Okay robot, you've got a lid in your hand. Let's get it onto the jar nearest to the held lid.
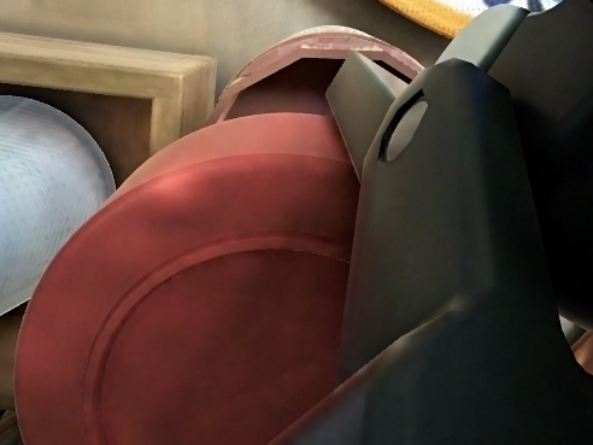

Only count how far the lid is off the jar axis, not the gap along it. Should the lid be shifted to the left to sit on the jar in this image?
No

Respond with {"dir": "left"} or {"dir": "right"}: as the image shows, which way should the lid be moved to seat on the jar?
{"dir": "right"}

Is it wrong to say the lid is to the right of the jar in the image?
Yes

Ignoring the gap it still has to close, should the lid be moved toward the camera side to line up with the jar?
Yes
